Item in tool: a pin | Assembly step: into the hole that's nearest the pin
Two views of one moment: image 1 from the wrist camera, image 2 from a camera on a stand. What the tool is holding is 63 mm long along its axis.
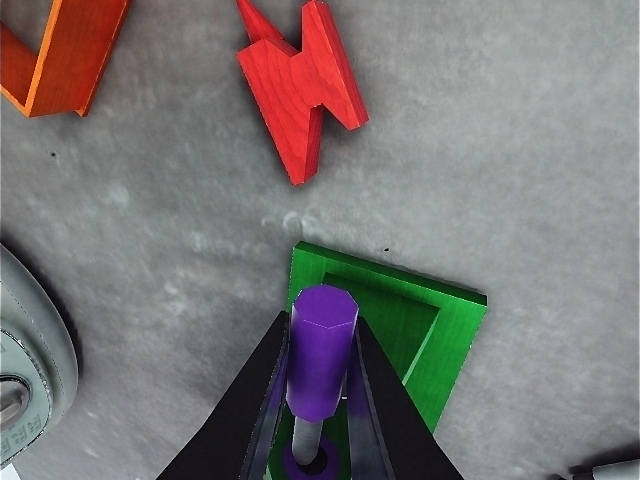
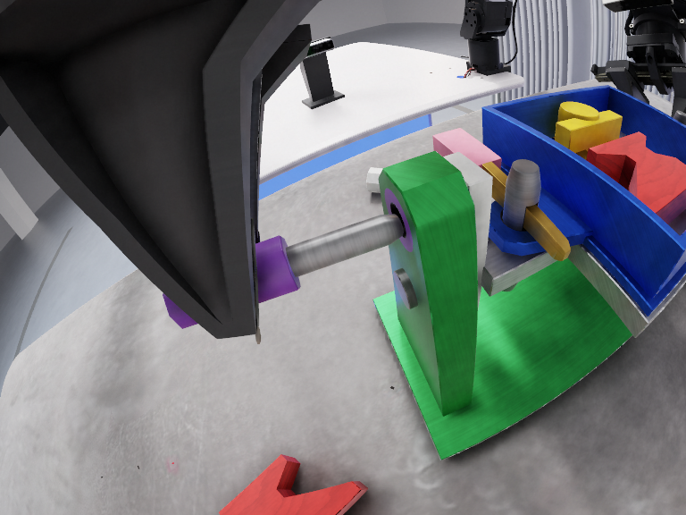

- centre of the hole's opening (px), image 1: (311, 458)
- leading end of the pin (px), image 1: (303, 456)
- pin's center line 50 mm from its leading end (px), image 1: (320, 344)
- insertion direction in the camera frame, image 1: [-0.11, 0.88, 0.47]
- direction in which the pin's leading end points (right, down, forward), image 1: [-0.10, 0.84, 0.53]
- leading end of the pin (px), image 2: (399, 224)
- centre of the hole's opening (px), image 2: (398, 220)
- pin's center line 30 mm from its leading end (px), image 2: (287, 263)
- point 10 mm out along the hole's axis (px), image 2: (363, 234)
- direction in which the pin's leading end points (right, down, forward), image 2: [0.94, -0.33, 0.05]
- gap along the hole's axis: 0.08 cm
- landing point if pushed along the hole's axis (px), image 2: (402, 223)
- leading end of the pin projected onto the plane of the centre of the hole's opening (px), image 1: (303, 457)
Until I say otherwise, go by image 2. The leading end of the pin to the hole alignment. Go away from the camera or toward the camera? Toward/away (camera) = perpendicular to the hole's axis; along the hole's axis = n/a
away
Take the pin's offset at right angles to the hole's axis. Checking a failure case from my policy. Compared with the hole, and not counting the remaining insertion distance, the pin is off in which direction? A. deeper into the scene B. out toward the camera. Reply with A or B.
B
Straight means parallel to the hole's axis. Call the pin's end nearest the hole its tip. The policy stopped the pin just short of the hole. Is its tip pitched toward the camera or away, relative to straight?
Its tip is pitched away from the camera.
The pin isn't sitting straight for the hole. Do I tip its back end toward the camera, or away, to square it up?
Away
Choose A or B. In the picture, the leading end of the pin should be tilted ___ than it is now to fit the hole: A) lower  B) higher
B
